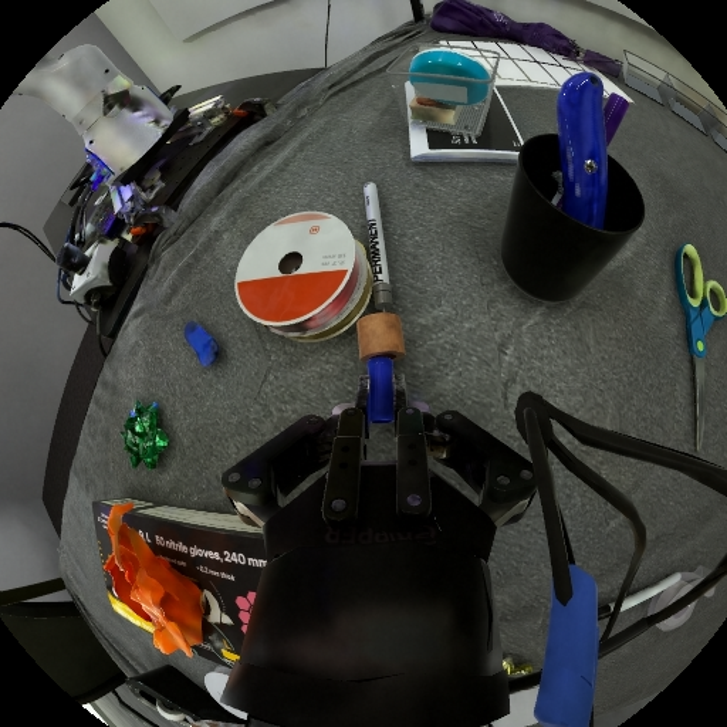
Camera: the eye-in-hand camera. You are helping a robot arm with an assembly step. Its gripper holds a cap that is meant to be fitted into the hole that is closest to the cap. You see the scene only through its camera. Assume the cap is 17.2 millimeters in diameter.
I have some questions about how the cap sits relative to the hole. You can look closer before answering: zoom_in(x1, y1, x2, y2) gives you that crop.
zoom_in(310, 330, 460, 480)
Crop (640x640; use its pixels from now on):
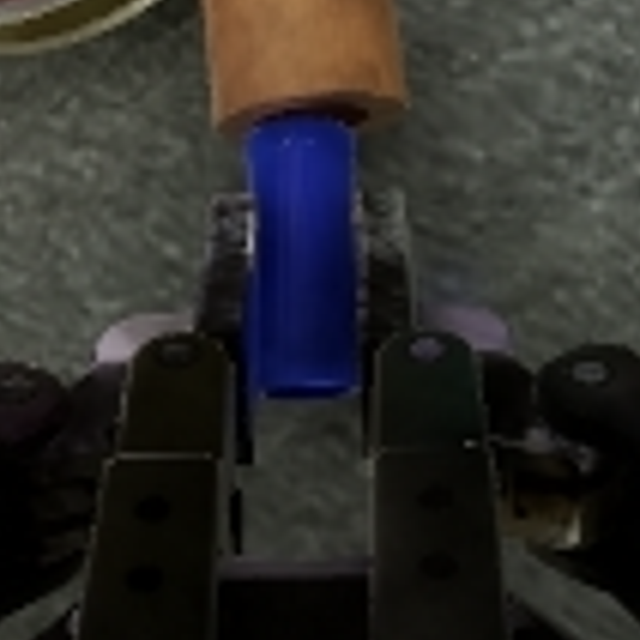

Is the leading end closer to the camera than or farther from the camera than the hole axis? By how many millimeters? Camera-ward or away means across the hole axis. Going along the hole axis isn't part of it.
Hard to tell from this view: somewhere between 11.0 mm closer and 5.0 mm farther. I'd look again from closer, or from another side.

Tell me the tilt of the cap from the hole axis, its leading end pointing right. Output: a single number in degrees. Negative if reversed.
4

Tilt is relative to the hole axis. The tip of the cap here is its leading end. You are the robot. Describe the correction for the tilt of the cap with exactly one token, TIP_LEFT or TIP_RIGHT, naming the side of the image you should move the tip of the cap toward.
TIP_LEFT

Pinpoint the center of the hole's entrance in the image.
x=311, y=121

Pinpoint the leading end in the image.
x=300, y=134

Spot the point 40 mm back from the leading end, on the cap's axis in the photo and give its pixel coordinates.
x=308, y=390

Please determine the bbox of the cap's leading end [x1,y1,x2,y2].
[244, 115, 355, 152]

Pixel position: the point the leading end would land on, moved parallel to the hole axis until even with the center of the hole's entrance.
x=299, y=125
